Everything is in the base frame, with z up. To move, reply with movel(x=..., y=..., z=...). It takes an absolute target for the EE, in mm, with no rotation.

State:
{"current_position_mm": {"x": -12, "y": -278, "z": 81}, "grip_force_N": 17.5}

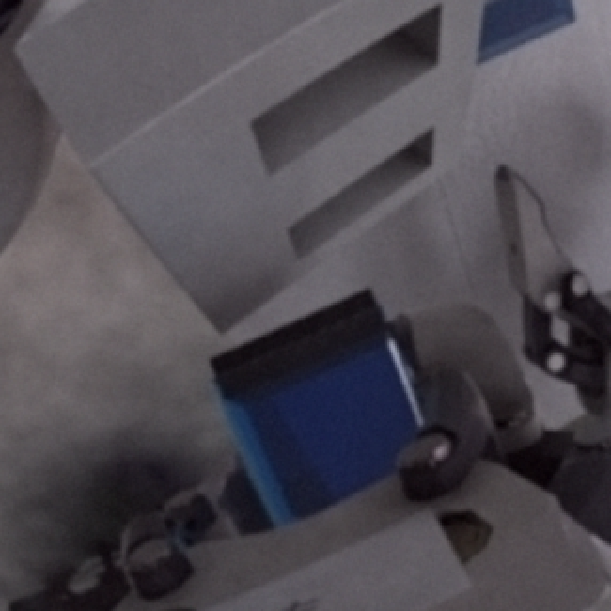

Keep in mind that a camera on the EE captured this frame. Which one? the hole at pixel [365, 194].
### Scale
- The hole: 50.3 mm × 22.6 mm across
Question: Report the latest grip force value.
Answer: 17.5 N
